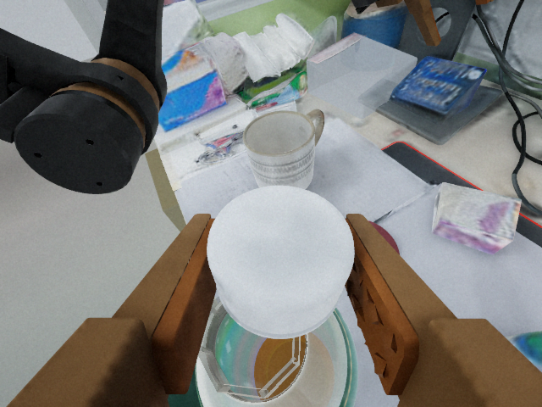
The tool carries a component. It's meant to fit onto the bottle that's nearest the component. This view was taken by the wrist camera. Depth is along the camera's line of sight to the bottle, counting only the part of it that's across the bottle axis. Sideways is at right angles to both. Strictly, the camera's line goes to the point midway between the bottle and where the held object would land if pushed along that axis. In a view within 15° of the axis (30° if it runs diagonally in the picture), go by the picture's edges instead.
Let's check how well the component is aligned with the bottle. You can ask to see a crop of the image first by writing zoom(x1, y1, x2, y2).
zoom(160, 117, 450, 407)
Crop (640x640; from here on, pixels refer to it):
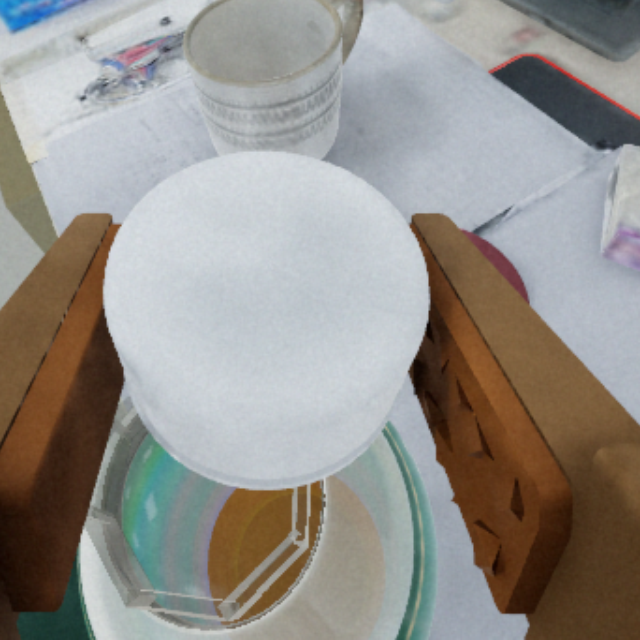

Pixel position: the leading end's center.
[262, 339]

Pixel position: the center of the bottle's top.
[194, 473]

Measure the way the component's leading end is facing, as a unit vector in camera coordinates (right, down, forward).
[0.01, 0.66, 0.75]

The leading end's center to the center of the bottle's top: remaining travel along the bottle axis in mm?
4.1 mm

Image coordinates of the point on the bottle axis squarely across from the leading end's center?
[186, 466]

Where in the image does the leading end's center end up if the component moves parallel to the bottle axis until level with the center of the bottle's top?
[266, 352]

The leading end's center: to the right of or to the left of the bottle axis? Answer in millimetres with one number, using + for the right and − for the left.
13.1

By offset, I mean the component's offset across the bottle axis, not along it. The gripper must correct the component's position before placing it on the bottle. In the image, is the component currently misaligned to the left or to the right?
To the right

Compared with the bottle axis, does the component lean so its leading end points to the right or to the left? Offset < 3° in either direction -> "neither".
left

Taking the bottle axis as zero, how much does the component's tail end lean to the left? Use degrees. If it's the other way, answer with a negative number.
-8

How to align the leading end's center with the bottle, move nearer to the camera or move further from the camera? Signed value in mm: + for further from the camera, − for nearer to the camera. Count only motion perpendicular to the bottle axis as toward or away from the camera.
-7.1

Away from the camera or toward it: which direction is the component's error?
Away from the camera.
